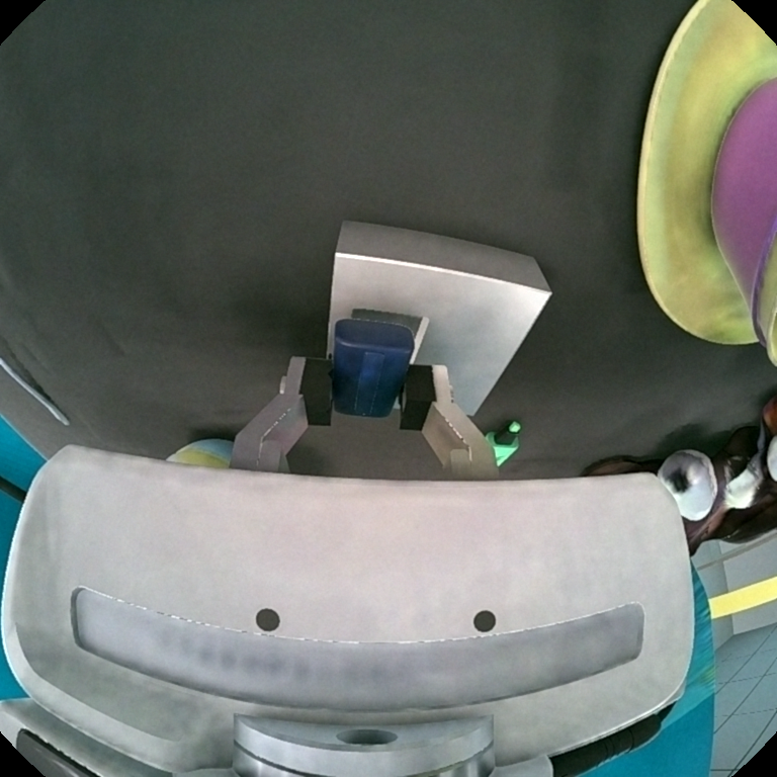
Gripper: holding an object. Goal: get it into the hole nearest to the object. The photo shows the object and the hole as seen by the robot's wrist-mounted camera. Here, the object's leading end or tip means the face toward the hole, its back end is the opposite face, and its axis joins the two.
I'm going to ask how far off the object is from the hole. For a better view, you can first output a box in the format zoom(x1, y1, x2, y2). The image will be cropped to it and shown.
zoom(290, 240, 460, 410)
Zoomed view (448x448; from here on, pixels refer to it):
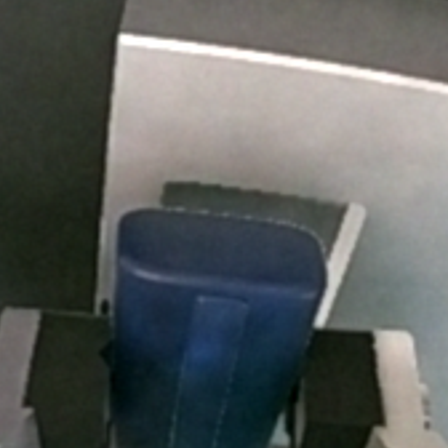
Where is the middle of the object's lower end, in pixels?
[203, 314]
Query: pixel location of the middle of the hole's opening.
[242, 294]
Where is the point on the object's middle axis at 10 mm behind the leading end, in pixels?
[200, 371]
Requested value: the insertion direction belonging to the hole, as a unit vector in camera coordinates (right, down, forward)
[0.00, -0.81, 0.59]
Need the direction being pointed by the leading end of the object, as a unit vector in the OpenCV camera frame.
[0.00, -0.78, 0.63]
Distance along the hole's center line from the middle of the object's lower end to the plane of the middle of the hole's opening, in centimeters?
0.69 cm
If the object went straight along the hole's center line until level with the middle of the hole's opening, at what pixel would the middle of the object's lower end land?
[205, 277]
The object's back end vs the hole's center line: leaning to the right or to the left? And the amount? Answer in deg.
0°
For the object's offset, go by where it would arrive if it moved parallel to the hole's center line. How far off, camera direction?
3.4 mm too close to the camera.
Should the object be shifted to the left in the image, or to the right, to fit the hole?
It should be shifted to the right.
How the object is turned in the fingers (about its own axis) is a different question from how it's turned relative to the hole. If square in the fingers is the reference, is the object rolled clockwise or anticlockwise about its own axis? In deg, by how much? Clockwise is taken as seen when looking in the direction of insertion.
clockwise, 3°
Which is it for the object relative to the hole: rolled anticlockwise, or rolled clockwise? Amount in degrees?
anticlockwise, 1°
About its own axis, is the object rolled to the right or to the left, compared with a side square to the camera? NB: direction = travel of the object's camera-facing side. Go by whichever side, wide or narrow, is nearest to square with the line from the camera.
right
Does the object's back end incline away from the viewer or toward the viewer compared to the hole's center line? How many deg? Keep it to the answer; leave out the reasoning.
toward, 2°
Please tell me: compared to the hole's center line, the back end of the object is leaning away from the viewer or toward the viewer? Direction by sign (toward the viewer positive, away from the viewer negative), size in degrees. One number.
+2
